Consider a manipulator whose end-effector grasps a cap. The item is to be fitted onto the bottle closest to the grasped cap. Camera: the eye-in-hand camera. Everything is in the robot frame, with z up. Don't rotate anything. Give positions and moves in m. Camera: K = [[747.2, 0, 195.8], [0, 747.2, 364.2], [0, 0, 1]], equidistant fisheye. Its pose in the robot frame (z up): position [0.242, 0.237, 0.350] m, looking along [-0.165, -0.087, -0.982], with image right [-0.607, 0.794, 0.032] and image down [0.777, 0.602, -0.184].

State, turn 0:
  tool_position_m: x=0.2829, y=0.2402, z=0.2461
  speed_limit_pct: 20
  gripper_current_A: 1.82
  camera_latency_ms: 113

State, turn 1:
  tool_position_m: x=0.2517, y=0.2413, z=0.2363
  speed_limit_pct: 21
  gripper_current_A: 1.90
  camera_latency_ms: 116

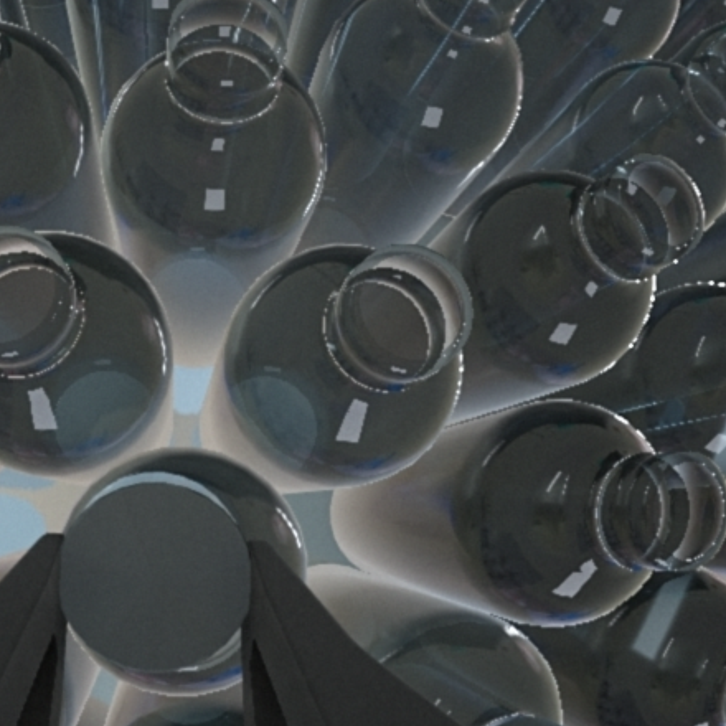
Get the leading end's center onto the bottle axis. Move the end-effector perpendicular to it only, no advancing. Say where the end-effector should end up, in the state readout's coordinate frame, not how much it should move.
x=0.2551, y=0.2501, z=0.2363

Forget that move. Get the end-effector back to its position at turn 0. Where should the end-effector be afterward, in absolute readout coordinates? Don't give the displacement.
x=0.2829, y=0.2402, z=0.2461

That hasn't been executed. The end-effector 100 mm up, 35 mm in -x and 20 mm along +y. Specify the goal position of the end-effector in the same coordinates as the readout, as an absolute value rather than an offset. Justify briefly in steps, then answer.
Now at x=0.2517, y=0.2413, z=0.2363
Move by x=-0.0350, y=0.0200, z=0.1000
x: 0.2517 - 0.0350 = 0.2167
y: 0.2413 + 0.0200 = 0.2613
z: 0.2363 + 0.1000 = 0.3363
So: x=0.2167, y=0.2613, z=0.3363

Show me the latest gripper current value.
1.90 A
